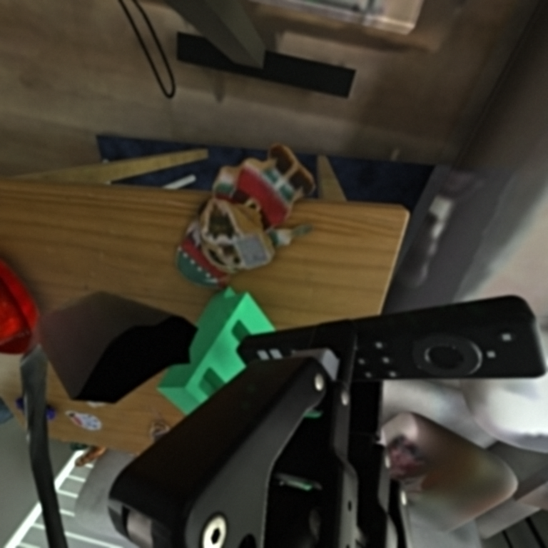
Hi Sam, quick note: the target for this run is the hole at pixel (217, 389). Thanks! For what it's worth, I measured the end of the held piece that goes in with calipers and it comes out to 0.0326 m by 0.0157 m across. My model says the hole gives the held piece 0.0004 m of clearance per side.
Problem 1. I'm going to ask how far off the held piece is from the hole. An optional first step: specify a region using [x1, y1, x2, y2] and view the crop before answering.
[170, 270, 430, 530]
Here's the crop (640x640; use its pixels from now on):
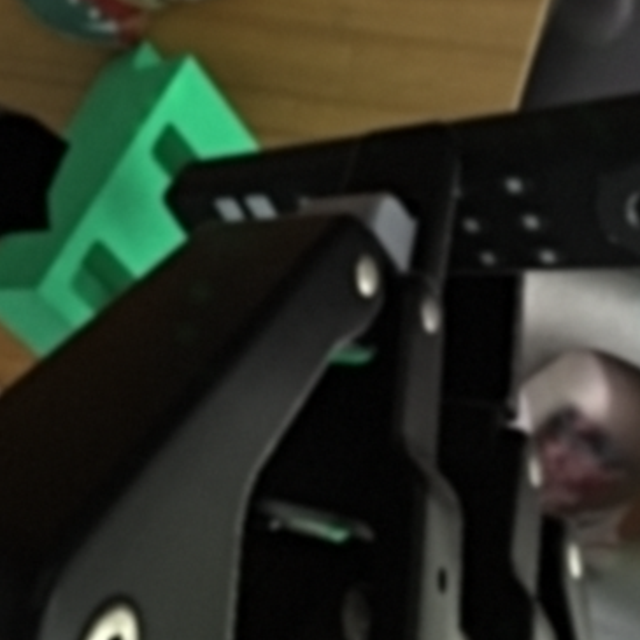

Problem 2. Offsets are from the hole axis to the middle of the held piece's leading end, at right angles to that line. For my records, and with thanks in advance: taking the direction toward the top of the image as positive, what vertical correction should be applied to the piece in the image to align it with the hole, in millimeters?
-20 mm

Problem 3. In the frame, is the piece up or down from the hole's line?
It's up from the line in the frame.

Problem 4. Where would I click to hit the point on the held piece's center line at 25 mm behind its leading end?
(262, 212)

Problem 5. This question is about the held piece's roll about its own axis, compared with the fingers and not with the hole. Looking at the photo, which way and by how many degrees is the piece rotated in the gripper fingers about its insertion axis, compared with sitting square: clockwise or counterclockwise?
clockwise, 5.9°

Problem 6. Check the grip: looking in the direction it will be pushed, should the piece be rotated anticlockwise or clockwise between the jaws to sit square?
It should be rotated anticlockwise between the jaws.

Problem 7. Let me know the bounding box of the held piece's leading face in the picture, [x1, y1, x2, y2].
[154, 162, 230, 275]

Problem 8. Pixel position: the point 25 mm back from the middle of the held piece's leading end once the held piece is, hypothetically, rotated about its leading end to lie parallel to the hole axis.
(262, 211)

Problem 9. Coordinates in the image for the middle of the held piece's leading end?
(194, 218)

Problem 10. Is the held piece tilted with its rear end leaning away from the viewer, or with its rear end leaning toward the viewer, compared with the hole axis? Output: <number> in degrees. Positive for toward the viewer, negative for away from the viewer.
0.5

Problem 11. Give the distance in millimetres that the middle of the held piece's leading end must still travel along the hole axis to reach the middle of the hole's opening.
27 mm

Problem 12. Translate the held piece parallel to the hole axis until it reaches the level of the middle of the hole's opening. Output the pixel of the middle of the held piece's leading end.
(132, 224)

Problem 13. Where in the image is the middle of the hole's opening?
(116, 294)

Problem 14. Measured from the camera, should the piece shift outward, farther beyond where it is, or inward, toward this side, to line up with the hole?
Inward

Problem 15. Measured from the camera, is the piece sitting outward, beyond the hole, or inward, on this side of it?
Outward

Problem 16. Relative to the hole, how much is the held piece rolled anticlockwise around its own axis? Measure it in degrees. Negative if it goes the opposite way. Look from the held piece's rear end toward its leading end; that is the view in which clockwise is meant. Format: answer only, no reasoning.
-6.6

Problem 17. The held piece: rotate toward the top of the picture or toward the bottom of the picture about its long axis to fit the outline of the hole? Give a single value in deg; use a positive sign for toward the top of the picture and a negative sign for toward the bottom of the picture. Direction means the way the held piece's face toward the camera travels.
-6.6

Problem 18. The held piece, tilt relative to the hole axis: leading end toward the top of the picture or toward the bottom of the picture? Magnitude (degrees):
0.5° up
